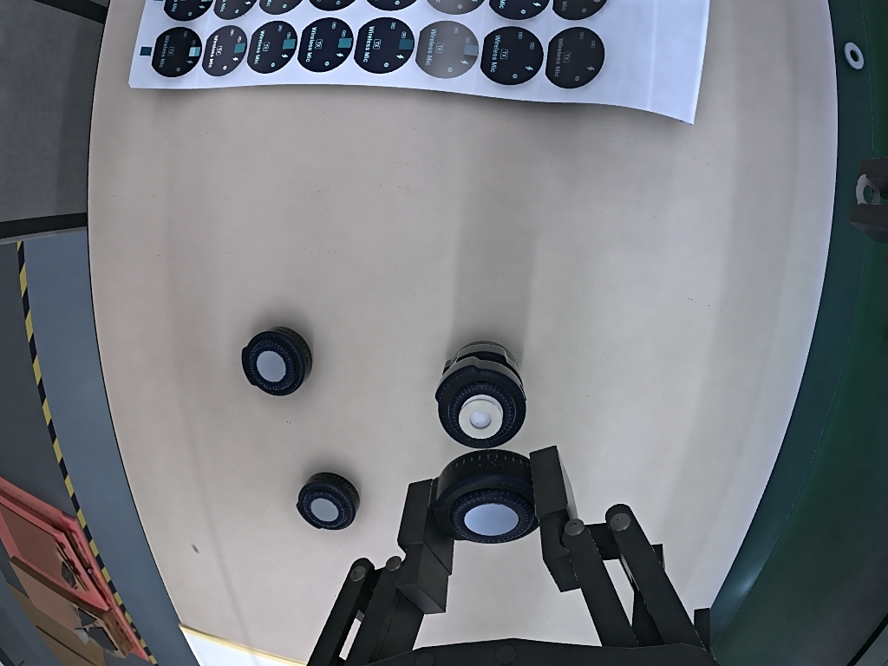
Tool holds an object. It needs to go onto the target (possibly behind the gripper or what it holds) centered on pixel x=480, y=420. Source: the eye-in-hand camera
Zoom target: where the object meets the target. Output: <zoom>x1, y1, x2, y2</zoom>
<zoom>370, 360, 600, 590</zoom>
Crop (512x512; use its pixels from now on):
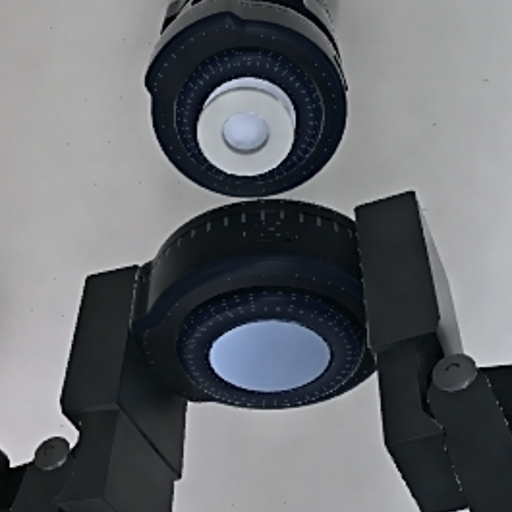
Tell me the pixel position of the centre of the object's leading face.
(263, 282)
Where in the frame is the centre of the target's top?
(245, 134)
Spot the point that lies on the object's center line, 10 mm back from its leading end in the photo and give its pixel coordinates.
(262, 345)
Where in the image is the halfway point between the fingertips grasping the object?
(266, 298)
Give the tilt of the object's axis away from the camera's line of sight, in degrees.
49°
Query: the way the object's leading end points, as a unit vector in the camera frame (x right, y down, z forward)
[0.08, -0.49, 0.87]
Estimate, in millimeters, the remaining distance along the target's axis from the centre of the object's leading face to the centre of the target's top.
27 mm
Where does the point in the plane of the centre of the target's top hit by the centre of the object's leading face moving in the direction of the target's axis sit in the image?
(264, 178)
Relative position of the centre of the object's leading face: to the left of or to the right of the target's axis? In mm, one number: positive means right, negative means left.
+3
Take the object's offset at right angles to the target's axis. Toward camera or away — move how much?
7 mm toward the camera.
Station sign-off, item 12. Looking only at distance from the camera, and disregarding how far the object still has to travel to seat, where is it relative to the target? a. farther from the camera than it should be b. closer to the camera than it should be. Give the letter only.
a
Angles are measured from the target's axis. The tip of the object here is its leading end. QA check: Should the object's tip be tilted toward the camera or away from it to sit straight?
The tip should be tilted 14° away from the camera.
